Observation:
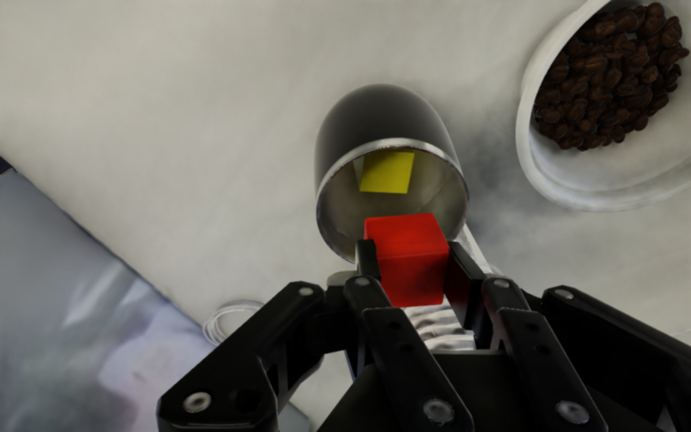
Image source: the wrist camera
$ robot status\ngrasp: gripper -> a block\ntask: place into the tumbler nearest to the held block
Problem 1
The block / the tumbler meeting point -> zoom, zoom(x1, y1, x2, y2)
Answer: zoom(260, 120, 550, 410)
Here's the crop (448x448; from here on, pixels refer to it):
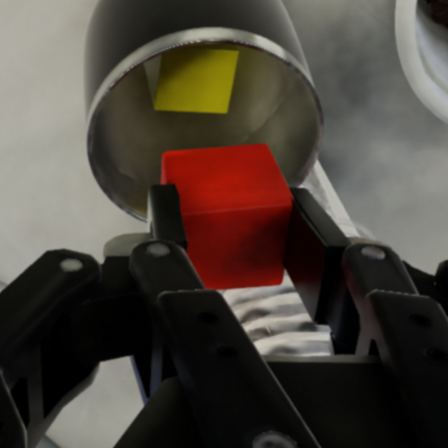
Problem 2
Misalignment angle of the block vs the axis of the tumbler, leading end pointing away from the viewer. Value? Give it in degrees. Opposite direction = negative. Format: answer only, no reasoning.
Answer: 3
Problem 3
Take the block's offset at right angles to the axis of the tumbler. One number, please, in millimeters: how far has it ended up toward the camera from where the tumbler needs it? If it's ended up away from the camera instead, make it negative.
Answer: -11.6 mm
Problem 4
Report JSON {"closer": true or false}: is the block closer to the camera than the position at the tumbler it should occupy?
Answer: {"closer": false}
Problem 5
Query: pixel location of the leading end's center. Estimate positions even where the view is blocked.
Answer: (211, 181)
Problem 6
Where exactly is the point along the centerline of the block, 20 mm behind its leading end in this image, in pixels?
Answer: (219, 219)
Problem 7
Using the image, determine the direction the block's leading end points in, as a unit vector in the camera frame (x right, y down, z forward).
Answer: [-0.01, -0.53, 0.85]
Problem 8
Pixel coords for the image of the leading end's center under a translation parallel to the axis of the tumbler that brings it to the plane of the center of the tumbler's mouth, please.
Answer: (209, 173)
